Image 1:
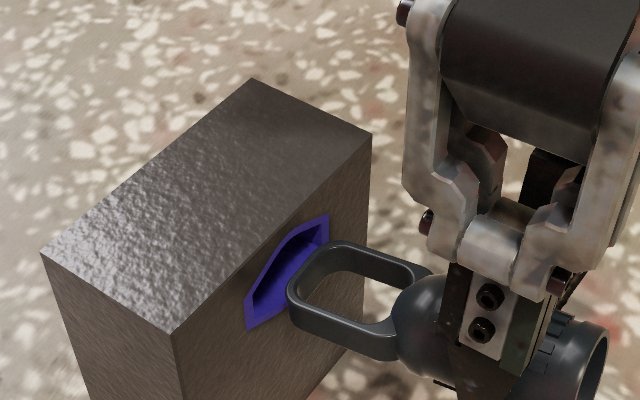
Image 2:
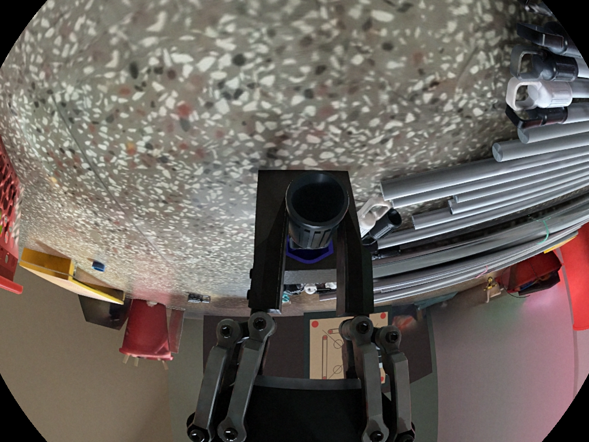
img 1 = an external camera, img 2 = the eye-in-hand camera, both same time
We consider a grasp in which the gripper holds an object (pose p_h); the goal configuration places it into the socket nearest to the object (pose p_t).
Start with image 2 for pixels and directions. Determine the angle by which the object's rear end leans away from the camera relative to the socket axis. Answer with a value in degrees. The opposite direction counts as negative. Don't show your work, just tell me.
-10
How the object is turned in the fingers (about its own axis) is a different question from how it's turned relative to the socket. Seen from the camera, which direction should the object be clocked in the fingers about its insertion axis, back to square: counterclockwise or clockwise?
clockwise
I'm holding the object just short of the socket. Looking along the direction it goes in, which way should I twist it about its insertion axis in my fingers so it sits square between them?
Clockwise
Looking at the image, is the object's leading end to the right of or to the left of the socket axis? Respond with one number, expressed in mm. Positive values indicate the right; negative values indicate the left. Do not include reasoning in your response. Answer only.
-0.5
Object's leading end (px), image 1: (303, 276)
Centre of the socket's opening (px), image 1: (288, 270)
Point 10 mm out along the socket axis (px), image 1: (317, 286)
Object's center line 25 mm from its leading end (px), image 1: (381, 305)
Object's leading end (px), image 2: (308, 243)
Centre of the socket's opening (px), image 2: (308, 245)
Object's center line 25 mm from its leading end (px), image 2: (310, 233)
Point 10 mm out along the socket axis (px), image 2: (309, 240)
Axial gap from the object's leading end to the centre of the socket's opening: 4.8 mm
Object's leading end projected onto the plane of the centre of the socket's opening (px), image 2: (307, 245)
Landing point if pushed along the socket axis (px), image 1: (290, 268)
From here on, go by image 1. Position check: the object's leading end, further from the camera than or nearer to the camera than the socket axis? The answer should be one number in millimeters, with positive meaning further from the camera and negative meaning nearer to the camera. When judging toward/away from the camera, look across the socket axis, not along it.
0.2
